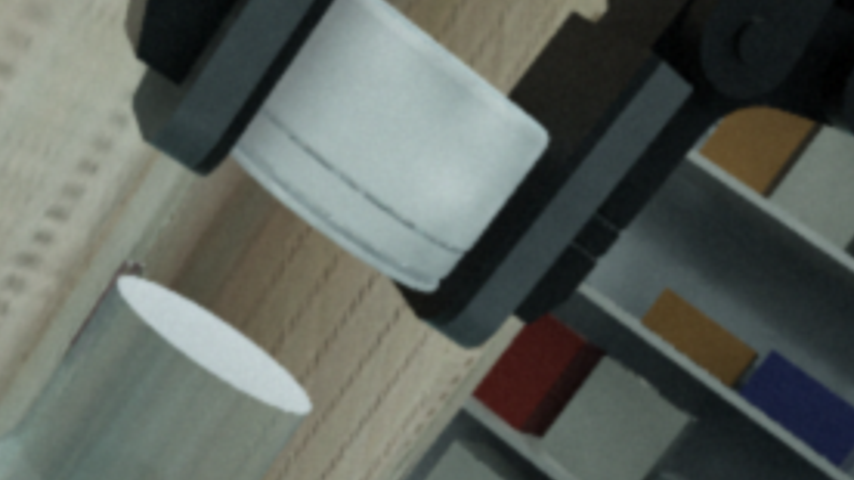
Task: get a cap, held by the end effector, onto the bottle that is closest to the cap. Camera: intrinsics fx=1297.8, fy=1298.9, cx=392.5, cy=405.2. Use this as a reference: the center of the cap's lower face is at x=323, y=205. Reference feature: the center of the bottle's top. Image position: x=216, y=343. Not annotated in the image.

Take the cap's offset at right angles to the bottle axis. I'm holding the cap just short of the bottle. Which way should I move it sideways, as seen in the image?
Left.
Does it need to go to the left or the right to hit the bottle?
left
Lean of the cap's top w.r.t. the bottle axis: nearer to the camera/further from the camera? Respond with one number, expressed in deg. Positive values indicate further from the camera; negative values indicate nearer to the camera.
-4.3
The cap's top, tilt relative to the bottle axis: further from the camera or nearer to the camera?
Nearer
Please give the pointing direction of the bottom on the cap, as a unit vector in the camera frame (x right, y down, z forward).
[-0.60, 0.76, 0.24]
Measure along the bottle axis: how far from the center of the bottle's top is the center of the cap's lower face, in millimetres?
19.9 mm
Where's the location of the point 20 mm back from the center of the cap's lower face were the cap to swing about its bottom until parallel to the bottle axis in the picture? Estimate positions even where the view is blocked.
x=430, y=51
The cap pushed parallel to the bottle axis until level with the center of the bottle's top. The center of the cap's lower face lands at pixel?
x=222, y=350
